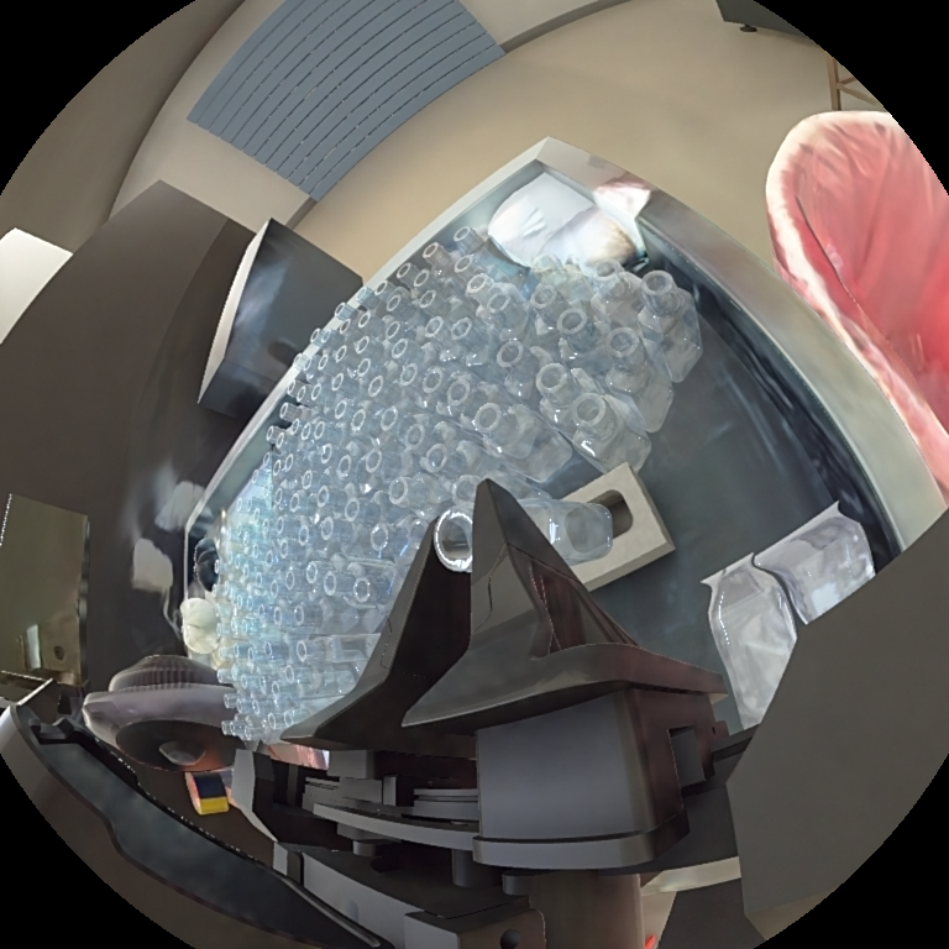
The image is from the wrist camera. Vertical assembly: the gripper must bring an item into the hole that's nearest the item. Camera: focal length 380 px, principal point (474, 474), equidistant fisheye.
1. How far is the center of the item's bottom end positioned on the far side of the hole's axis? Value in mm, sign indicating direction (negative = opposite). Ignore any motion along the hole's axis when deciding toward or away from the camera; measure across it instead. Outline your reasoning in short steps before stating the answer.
Leading end at (577, 532), hole at (597, 521)
Gap along the axis ≈ 30.3 mm
Pushed straight in, it lands at (597, 538)
Its miss has a component of 5.8 px nearer to the camera
Scale that way ≈ 1.79 px/mm
Offset = 5.8 / 1.79 = 3.2 mm
So: -3.2

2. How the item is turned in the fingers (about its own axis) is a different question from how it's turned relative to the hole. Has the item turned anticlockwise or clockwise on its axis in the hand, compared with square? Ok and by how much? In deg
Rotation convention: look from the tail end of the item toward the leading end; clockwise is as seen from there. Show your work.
Across its leading end, its midline runs from (576, 507) to (577, 557)
Square in the fingers, that would run from (566, 510) to (589, 554)
So it's rolled about 29° clockwise
So: 29° clockwise

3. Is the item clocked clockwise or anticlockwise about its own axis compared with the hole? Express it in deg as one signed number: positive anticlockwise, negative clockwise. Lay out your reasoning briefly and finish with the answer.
Across its leading end, its midline runs from (576, 507) to (577, 557)
Matched to the hole, that would run from (567, 510) to (587, 554)
So it's rolled about 26° clockwise
So: -26

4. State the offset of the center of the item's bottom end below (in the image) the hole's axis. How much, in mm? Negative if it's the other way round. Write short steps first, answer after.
Leading end at (577, 532), hole at (597, 521)
Gap along the axis ≈ 30.3 mm
Pushed straight in, it lands at (597, 538)
Its miss has a component of 15.9 px toward the bottom of the picture
Scale that way ≈ 1.93 px/mm
Offset = 15.9 / 1.93 = 8.2 mm
So: 8.2

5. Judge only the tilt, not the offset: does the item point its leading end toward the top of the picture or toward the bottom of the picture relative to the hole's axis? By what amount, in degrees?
9° up

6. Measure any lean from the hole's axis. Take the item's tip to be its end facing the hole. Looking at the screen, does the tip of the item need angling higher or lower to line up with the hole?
Lower

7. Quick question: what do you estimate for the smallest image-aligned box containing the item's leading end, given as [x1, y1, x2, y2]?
[544, 505, 613, 557]

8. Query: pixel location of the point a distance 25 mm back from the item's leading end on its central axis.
(552, 533)

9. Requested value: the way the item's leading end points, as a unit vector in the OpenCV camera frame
[0.63, 0.10, 0.77]

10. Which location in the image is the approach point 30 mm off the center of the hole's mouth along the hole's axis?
(578, 512)

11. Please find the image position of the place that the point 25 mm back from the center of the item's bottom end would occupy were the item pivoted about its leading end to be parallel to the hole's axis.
(555, 524)
